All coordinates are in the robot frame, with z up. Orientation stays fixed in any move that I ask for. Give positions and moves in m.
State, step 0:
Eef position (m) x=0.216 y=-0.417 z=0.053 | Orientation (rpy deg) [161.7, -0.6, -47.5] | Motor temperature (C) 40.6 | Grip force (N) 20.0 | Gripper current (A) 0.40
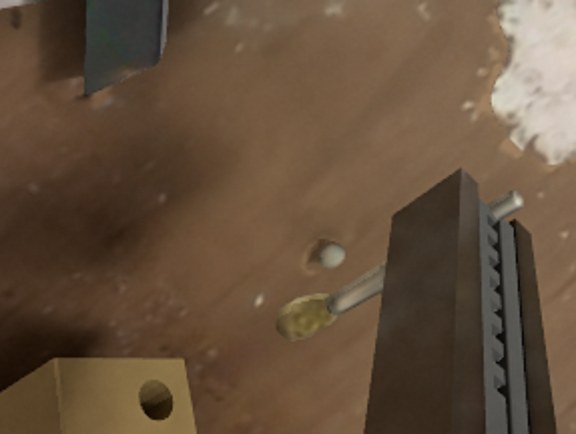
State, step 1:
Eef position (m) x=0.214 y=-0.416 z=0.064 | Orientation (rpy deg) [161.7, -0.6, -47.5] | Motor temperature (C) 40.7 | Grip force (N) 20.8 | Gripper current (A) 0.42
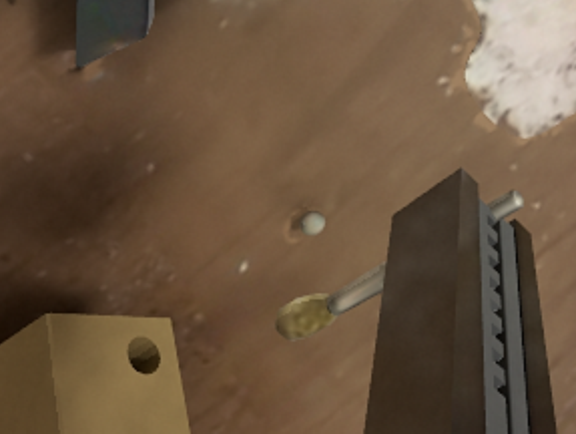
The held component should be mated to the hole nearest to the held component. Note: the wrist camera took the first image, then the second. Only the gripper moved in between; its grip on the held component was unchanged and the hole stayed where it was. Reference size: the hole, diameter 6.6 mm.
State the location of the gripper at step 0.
x=0.216 y=-0.417 z=0.053

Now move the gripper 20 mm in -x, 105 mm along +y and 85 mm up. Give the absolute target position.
x=0.194 y=-0.311 z=0.149
